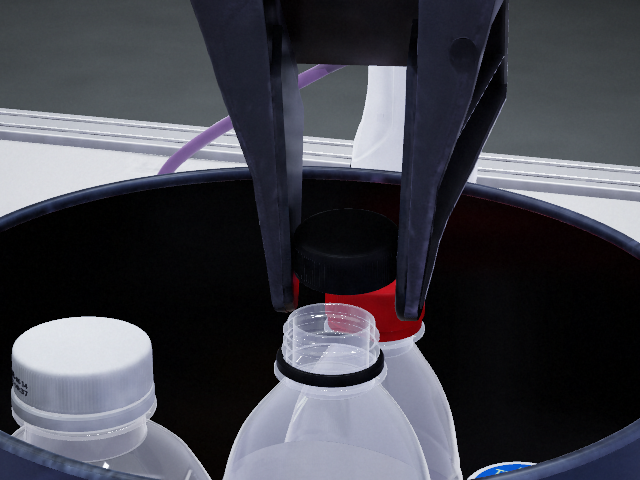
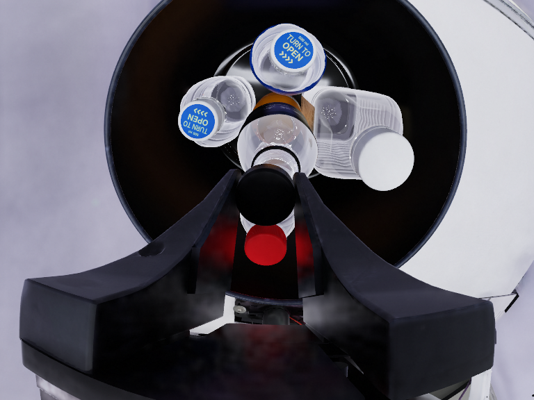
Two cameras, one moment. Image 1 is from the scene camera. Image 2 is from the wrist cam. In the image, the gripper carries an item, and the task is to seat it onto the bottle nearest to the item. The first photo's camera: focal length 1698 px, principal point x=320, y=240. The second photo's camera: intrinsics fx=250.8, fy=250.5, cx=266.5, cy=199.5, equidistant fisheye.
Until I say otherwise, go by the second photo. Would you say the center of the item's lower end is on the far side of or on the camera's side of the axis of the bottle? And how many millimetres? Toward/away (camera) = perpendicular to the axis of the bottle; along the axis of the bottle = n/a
2.4 mm to the far side
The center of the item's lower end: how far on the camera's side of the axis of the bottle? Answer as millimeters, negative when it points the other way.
-2.4
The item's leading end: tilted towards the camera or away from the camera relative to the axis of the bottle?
away
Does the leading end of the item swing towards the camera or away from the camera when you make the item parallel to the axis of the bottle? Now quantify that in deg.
8 degrees towards
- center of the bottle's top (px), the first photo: x=331, y=319
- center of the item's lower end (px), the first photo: x=347, y=267
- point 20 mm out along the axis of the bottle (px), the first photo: x=332, y=253
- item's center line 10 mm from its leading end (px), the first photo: x=346, y=236
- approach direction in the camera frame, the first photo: [-0.01, 0.93, 0.36]
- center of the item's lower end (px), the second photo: x=266, y=191
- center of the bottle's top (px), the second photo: x=274, y=177
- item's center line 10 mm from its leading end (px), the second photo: x=265, y=197
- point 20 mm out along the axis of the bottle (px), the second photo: x=273, y=192
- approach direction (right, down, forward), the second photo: [0.06, -0.46, 0.89]
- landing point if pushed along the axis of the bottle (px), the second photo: x=267, y=180
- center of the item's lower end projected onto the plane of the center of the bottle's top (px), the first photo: x=346, y=317
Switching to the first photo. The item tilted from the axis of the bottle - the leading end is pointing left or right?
right
